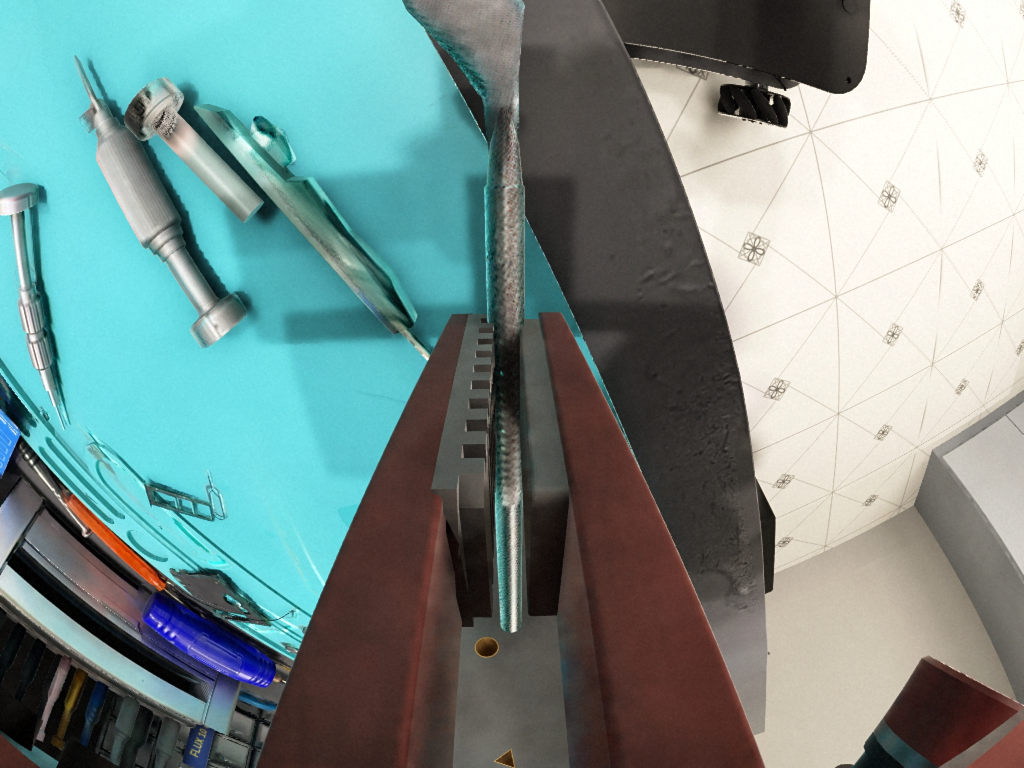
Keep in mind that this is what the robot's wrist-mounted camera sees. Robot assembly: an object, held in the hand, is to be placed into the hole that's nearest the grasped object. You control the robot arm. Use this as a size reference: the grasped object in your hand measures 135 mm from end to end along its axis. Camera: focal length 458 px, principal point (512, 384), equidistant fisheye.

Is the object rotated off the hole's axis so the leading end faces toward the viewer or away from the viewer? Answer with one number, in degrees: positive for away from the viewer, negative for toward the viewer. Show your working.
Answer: Leading end at (511, 625)
50 mm back along its center line: (508, 479)
If it were straight, that would be at (505, 503)
The difference has a component of 24.8 px away from the viewer
At about 4.2 px/mm, that's 24.8 / 4.2 = 5.9 mm
Its tail end leans asin(5.9 / 50) = 7° that way, so its leading end points toward the viewer
Final answer: -7
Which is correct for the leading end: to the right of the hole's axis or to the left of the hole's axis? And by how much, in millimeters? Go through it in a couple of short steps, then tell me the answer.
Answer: Leading end at (511, 625), hole at (486, 647)
Gap along the axis ≈ 15.3 mm
Pushed straight in, it lands at (512, 646)
Its miss has a component of 25.3 px to the right
Scale that way ≈ 3.55 px/mm
Offset = 25.3 / 3.55 = 7.1 mm
Final answer: 7.1 mm right
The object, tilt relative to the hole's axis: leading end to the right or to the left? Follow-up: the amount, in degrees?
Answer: 1 degree left
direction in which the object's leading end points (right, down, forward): [0.01, 0.88, 0.47]
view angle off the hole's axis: 22 degrees
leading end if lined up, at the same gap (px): (483, 625)
